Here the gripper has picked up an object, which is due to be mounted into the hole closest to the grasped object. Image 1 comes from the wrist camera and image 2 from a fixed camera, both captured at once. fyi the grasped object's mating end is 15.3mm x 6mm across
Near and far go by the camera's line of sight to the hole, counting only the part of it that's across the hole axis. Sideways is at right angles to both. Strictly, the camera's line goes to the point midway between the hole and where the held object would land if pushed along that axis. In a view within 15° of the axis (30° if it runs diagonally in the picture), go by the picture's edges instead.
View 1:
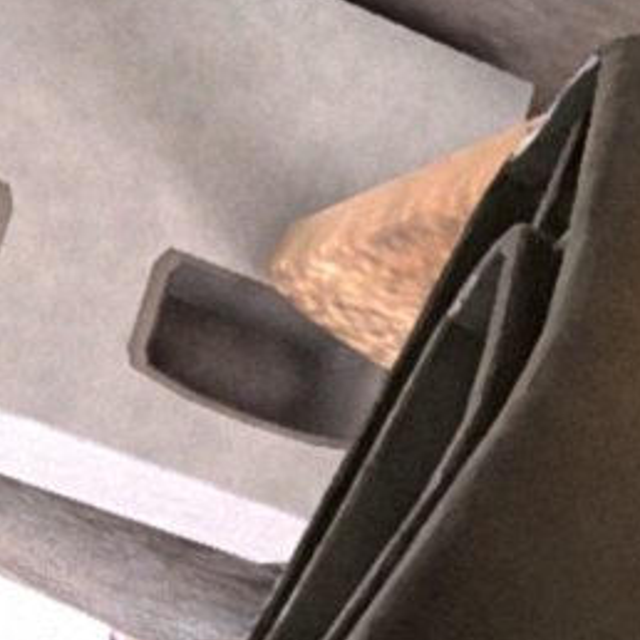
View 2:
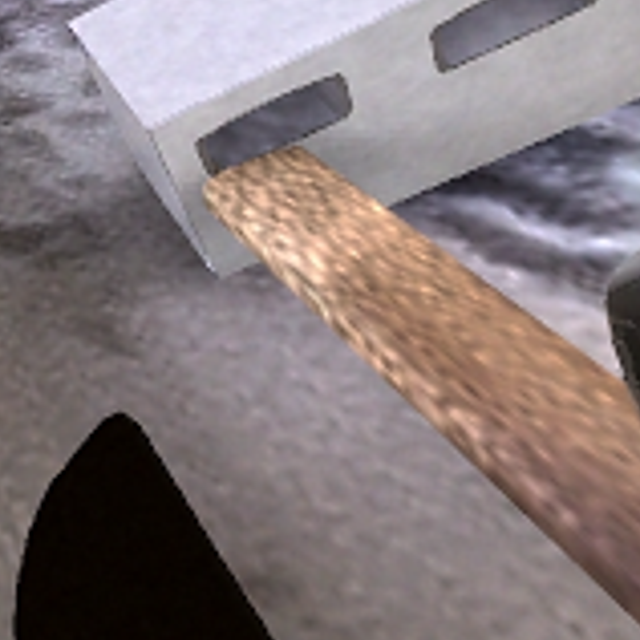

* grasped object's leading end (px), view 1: [360, 305]
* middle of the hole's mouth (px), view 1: [267, 357]
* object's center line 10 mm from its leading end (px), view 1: [402, 293]
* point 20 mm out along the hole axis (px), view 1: [388, 332]
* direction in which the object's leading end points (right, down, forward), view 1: [-0.34, 0.16, 0.93]
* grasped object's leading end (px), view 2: [252, 175]
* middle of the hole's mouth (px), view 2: [273, 125]
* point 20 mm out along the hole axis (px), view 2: [370, 230]
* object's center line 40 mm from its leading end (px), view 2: [517, 396]
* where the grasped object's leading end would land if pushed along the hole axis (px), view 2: [246, 168]
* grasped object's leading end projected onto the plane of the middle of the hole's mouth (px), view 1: [351, 307]
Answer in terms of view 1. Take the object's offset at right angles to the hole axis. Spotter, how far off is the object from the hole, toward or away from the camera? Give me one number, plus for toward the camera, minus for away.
-7.4 mm
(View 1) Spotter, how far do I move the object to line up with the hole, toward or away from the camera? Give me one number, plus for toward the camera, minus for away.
+7.4 mm
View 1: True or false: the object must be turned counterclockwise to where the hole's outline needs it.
True
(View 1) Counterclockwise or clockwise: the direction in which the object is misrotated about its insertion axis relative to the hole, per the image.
clockwise
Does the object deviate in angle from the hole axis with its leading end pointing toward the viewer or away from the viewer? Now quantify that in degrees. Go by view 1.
away, 9°
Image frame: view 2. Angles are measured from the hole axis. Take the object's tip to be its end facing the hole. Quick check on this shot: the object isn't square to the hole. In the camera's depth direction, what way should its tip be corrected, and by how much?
Toward the camera, 2°
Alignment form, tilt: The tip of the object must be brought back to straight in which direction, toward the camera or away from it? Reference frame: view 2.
The tip must be brought back 2° toward the camera.
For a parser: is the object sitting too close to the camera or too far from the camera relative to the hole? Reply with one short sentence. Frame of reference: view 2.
It is too far from the camera.
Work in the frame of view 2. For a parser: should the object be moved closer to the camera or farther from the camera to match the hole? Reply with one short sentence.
It should be moved closer to the camera.
